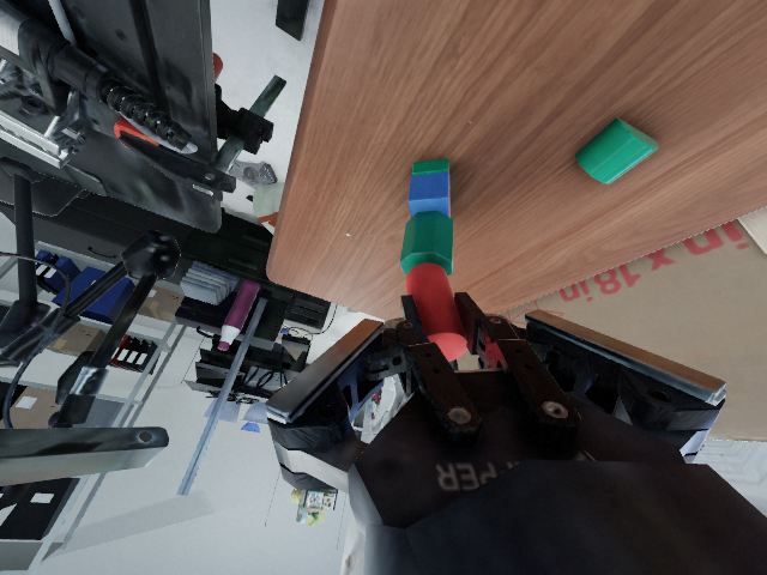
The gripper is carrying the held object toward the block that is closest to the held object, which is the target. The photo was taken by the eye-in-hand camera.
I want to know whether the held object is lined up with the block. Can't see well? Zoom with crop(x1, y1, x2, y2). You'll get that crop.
crop(310, 240, 470, 400)
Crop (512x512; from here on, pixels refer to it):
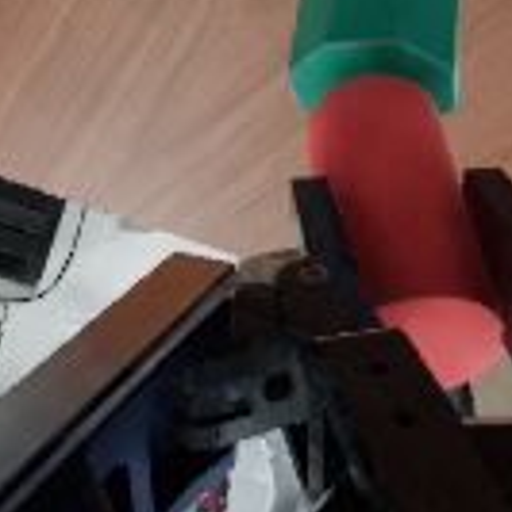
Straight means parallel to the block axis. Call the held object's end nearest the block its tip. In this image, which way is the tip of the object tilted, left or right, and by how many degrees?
Left, 11 degrees
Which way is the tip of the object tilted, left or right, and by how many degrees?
Left, 11 degrees
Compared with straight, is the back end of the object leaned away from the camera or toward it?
Toward the camera
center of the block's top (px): (372, 92)
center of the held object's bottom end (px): (370, 125)
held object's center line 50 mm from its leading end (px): (409, 301)
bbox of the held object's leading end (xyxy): [305, 72, 437, 172]
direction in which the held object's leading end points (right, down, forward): [-0.03, -0.67, 0.74]
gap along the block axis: 9 mm
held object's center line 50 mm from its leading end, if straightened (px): (354, 336)
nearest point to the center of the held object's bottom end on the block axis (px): (369, 125)
